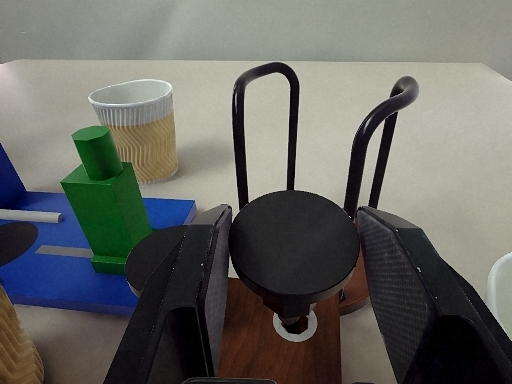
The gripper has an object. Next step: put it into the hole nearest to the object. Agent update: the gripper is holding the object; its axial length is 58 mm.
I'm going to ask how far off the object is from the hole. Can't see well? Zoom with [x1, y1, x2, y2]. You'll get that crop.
[220, 240, 360, 380]
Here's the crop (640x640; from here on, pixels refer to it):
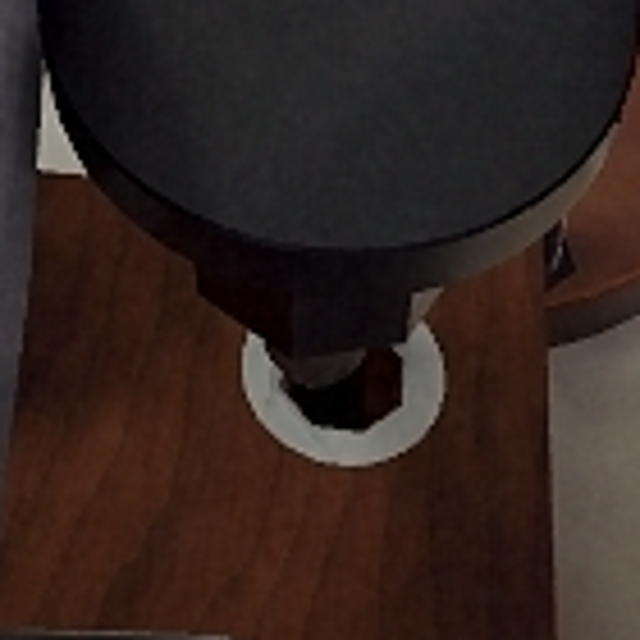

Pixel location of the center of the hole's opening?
(343,368)

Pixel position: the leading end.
(313,349)

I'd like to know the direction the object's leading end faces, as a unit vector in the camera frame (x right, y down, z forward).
[0.05, 0.71, 0.70]

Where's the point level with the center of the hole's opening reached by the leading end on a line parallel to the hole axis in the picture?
(312,391)

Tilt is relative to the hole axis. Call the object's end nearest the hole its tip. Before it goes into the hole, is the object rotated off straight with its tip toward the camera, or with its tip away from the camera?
It's rotated with its tip away from the camera.

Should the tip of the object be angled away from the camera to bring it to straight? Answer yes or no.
no

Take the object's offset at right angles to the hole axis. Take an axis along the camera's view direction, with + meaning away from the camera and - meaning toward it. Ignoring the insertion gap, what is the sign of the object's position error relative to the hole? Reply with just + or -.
-

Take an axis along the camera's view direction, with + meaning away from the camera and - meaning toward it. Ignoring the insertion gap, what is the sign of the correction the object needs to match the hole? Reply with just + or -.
+

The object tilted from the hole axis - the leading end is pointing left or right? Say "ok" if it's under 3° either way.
ok
